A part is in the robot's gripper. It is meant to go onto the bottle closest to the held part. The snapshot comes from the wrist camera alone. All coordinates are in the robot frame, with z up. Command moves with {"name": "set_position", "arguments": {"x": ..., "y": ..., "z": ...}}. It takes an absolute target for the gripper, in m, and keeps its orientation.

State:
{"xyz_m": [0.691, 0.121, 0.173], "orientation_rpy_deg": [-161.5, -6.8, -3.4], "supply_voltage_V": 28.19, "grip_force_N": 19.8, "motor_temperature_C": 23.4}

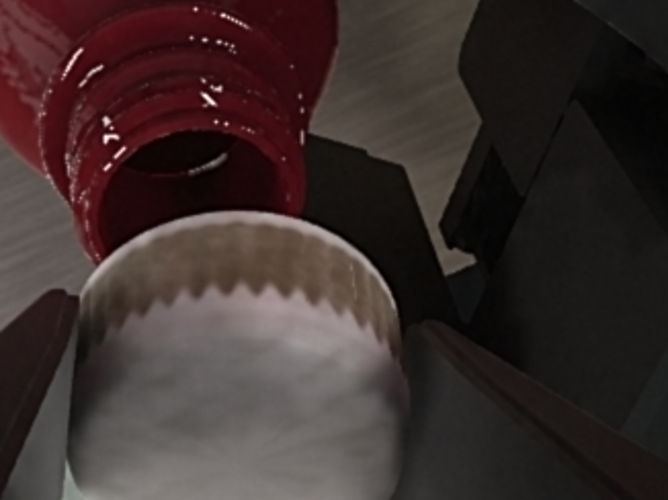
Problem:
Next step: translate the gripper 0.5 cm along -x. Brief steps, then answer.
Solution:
Now at [0.691, 0.121, 0.173]
Move by [-0.005, 0.000, 0.000]
x: 0.691 - 0.005 = 0.686
y: 0.121 + 0.000 = 0.121
z: 0.173 + 0.000 = 0.173
Final answer: {"name": "set_position", "arguments": {"x": 0.686, "y": 0.121, "z": 0.173}}

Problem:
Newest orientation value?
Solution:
[-161.5, -6.8, -3.4]
